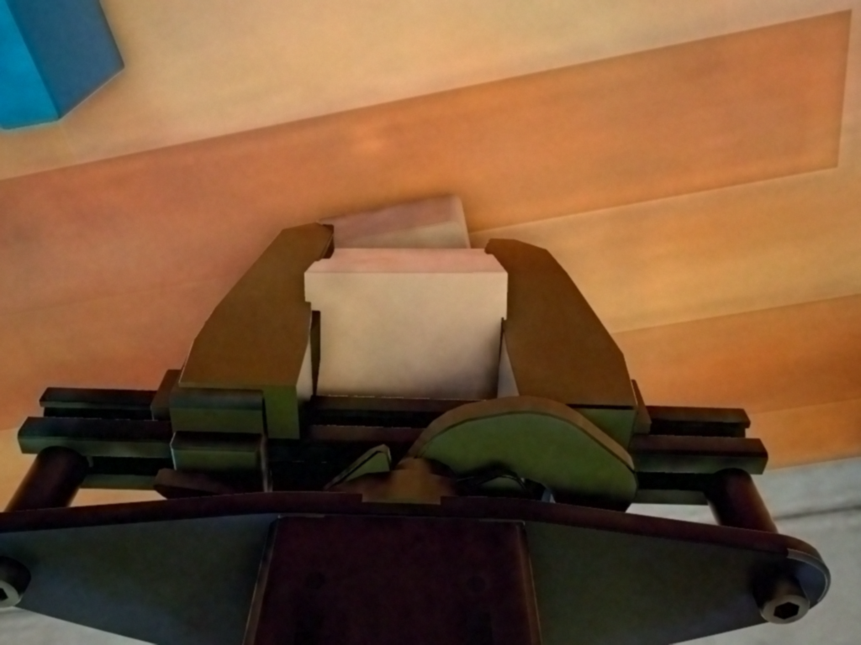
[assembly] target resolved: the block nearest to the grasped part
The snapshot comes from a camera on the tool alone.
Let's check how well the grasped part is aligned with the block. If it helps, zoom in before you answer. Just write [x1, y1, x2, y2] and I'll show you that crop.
[170, 190, 570, 590]
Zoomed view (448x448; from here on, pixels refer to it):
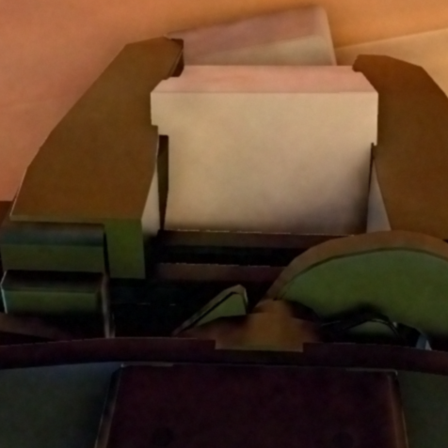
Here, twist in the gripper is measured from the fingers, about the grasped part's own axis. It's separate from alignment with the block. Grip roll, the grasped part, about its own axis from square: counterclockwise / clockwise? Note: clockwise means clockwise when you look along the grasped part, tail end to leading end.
Counterclockwise
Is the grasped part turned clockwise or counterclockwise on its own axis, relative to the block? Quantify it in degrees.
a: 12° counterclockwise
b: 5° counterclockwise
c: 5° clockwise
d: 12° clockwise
d
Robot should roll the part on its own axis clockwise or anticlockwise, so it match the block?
anticlockwise
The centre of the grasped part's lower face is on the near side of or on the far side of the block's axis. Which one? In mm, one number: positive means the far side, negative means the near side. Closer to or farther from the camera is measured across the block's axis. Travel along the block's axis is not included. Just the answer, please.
0.1
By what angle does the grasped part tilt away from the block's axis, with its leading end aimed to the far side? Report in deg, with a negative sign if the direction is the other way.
21
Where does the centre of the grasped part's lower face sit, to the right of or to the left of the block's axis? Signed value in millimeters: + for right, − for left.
2.0
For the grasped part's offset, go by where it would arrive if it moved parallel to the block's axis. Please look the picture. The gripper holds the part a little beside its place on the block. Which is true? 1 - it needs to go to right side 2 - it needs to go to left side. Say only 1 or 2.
2
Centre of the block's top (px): [255, 126]
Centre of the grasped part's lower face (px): [266, 151]
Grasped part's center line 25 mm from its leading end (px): [265, 191]
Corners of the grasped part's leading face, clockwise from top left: [174, 65], [357, 65], [353, 234], [178, 234]
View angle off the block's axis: 32°
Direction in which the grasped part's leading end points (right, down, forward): [-0.02, -0.21, 0.98]
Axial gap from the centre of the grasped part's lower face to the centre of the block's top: 7.3 mm
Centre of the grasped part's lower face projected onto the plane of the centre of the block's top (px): [267, 128]
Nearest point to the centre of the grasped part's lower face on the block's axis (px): [253, 150]
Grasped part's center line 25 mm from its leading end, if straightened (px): [260, 249]
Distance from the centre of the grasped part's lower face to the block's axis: 2.1 mm
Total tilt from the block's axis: 21°
